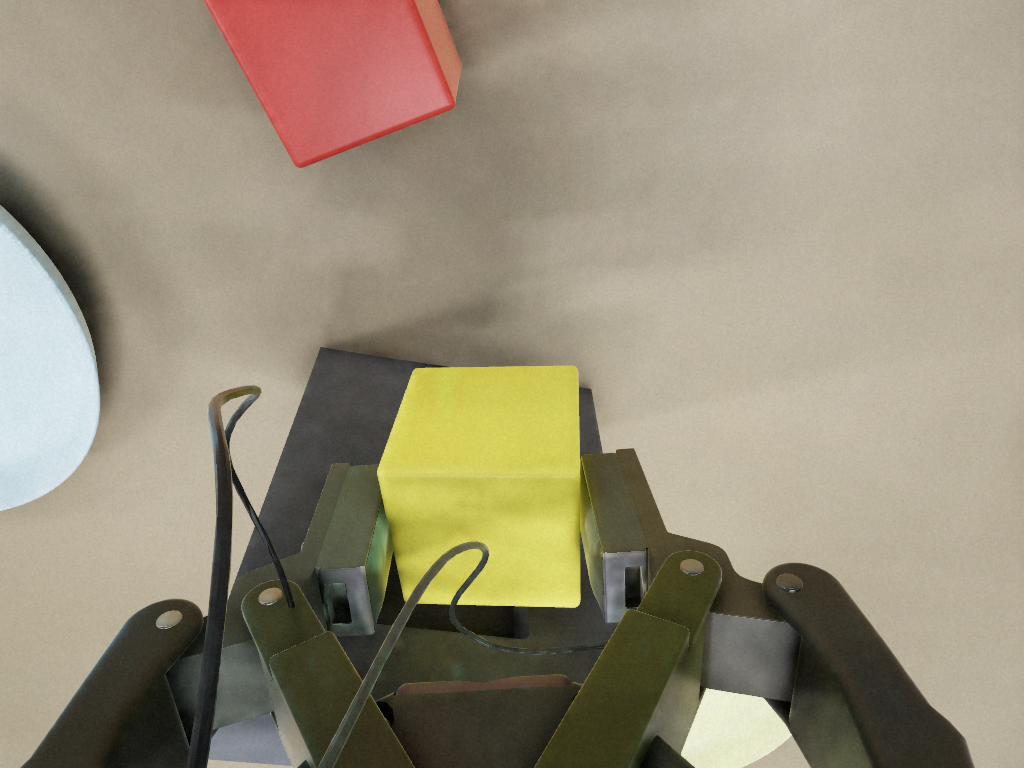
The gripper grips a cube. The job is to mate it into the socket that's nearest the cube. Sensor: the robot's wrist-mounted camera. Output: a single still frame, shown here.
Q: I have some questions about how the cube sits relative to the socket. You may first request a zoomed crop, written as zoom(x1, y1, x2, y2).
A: zoom(100, 198, 670, 768)
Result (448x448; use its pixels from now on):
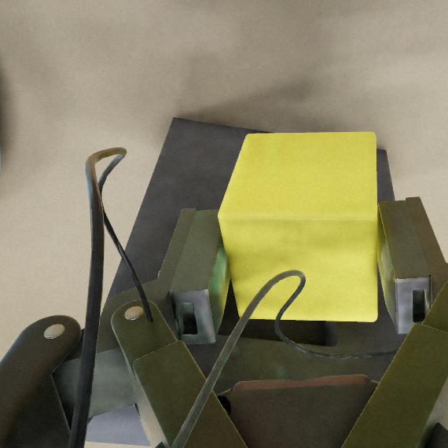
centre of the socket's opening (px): (268, 280)
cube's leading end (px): (313, 271)
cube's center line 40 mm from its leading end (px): (305, 190)
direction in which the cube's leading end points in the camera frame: [0.06, 0.83, 0.55]
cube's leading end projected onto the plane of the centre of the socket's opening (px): (309, 285)
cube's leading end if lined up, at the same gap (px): (271, 267)
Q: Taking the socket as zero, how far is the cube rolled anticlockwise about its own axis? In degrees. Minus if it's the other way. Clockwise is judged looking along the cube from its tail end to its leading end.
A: -5
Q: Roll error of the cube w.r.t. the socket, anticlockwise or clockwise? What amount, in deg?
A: clockwise, 5°
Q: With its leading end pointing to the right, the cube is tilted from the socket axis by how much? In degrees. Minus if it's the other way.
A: 15
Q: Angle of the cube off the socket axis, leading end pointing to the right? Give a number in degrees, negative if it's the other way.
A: 15
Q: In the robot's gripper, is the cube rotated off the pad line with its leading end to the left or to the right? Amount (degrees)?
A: right, 1°
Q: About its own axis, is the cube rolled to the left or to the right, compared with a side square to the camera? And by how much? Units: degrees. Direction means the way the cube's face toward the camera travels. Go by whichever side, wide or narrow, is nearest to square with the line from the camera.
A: left, 9°
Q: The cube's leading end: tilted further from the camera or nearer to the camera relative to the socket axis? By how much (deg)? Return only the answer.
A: nearer, 1°
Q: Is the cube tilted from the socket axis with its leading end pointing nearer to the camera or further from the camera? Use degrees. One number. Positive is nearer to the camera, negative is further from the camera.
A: 1
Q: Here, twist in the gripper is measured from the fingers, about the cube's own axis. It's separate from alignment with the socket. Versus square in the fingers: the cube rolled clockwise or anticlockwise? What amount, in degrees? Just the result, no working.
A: clockwise, 6°
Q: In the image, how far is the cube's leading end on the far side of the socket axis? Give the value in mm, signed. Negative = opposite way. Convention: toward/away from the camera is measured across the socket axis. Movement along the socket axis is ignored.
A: 3
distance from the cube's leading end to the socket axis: 16 mm
